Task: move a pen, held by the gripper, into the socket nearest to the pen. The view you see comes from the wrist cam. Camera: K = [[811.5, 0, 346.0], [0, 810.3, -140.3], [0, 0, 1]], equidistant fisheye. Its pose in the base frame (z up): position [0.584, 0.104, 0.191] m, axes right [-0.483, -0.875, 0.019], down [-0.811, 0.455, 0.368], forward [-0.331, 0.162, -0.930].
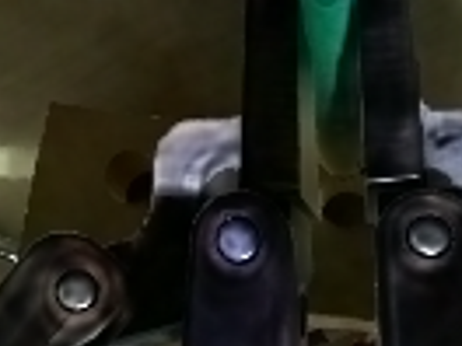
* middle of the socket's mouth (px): [348, 199]
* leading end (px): [344, 166]
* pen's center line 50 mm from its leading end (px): [336, 71]
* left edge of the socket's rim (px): [318, 199]
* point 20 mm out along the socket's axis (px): [348, 179]
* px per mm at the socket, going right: 4.4

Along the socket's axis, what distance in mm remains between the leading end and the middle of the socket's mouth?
Hard to tell when looking along the axis: probably 0 to 18 mm. A side view would settle it.
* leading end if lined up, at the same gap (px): [348, 195]
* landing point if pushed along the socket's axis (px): [344, 170]

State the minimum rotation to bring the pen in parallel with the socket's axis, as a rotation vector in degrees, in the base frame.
[-1, -4, -1]

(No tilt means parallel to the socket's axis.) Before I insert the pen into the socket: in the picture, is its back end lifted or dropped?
Lifted

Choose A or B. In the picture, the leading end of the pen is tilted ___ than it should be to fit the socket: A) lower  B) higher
A

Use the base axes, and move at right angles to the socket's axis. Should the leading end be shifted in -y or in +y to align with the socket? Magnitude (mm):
+y, 1.3 mm

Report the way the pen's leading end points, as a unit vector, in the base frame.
[-0.79, 0.40, -0.46]

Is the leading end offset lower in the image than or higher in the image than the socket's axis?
higher

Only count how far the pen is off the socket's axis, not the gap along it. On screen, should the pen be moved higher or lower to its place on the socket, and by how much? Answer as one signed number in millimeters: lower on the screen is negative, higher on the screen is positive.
-6.9 mm
